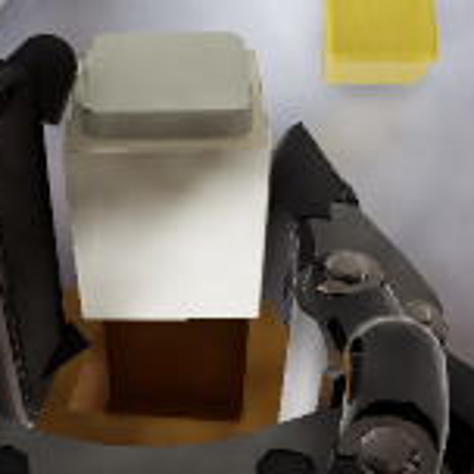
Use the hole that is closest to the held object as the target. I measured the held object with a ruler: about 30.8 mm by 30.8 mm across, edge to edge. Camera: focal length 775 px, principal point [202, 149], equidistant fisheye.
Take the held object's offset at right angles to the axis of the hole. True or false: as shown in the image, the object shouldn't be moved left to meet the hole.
False
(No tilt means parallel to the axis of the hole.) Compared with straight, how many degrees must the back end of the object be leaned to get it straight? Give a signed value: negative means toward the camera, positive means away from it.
+12°
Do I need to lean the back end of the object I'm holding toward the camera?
No.
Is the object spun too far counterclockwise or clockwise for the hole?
Counterclockwise
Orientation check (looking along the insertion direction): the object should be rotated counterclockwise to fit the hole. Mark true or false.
False
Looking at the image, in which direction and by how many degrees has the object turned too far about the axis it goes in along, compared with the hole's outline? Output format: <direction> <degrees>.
counterclockwise 7
